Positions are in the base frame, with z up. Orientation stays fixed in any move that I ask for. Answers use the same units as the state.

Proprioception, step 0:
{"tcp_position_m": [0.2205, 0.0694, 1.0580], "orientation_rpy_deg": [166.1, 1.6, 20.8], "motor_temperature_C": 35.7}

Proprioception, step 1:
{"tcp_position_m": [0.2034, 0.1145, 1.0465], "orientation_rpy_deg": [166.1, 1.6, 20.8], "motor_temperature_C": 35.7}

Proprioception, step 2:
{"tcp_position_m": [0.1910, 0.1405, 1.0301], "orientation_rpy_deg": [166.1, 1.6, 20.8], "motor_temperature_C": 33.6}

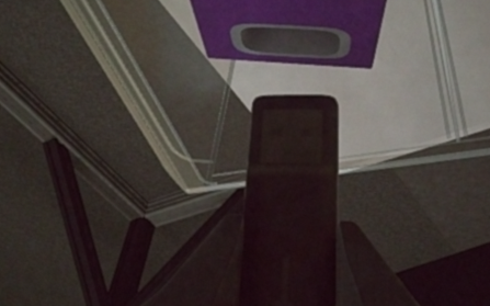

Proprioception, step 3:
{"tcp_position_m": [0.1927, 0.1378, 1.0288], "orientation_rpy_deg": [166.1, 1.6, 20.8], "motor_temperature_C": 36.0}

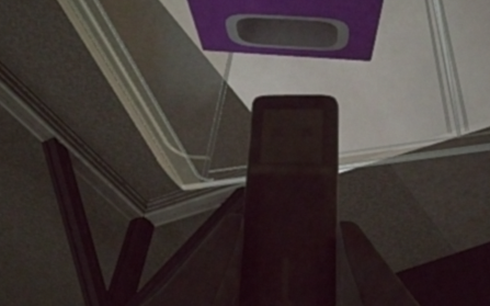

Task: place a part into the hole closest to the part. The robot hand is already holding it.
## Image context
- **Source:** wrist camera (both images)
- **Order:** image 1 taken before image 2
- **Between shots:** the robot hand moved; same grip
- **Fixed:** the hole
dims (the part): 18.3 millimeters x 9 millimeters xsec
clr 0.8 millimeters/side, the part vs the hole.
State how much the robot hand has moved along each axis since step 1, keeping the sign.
[-0.0107, 0.0233, -0.0177]
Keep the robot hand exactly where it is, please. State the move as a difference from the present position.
[0.0000, 0.0000, 0.0000]
